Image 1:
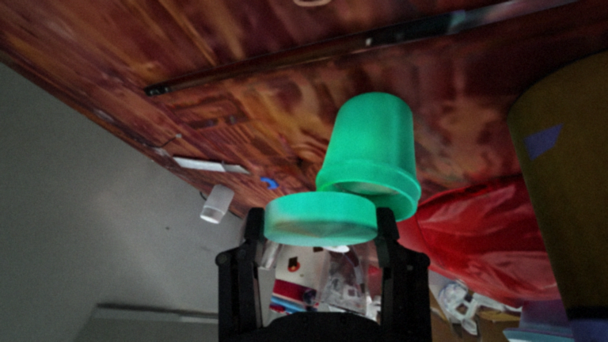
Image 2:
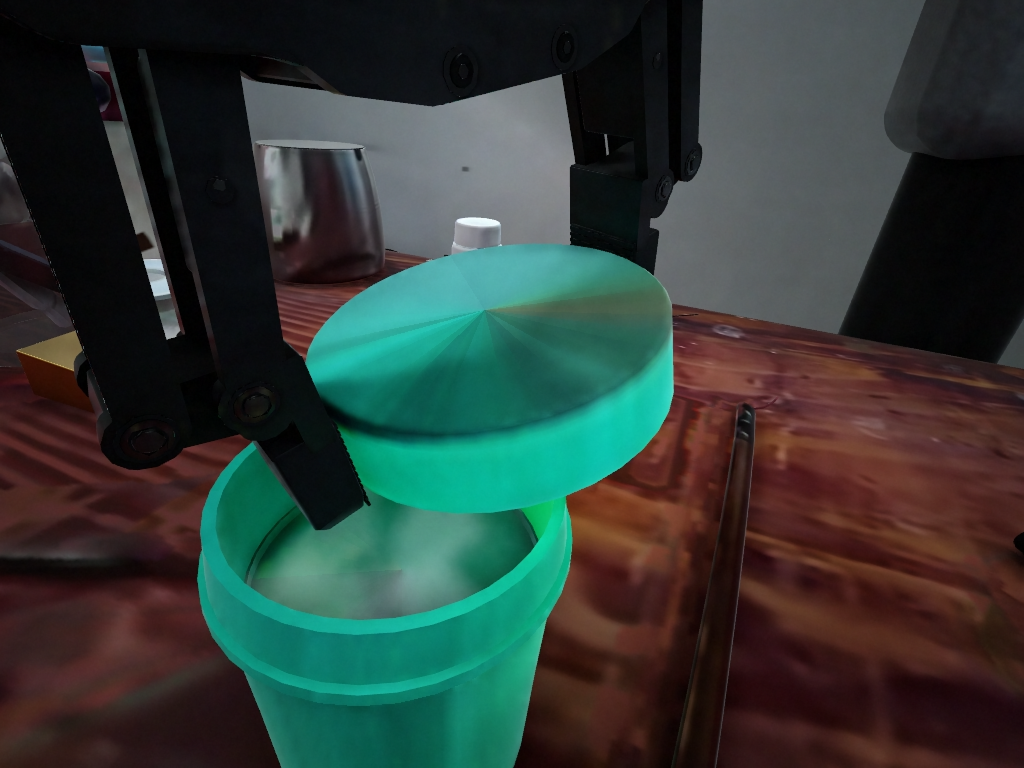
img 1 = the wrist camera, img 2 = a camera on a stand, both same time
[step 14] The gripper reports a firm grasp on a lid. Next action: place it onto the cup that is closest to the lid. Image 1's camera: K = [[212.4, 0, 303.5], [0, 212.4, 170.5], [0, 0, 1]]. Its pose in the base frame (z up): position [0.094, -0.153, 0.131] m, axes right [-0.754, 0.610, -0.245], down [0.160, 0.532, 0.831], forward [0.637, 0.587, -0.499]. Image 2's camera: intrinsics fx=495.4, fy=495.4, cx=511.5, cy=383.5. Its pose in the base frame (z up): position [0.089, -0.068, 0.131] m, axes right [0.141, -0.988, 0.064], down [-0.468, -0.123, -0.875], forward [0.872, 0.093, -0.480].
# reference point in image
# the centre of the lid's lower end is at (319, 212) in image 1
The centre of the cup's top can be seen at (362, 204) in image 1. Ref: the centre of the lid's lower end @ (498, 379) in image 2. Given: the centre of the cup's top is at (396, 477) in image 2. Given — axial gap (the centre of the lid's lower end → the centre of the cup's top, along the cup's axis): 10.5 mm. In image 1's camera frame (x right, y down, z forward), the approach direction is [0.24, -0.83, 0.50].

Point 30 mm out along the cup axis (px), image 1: (356, 254)
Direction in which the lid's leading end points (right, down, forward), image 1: [0.01, -0.88, 0.47]
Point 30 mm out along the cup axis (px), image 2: (386, 315)
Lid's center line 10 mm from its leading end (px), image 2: (490, 336)
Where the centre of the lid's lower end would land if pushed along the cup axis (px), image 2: (495, 424)
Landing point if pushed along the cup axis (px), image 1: (322, 196)
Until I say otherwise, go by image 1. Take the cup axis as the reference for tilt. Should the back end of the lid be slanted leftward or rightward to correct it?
It should be slanted leftward.
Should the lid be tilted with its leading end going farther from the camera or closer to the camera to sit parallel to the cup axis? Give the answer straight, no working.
Farther
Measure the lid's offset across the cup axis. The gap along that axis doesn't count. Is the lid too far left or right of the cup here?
left
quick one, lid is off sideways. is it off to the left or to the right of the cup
to the left
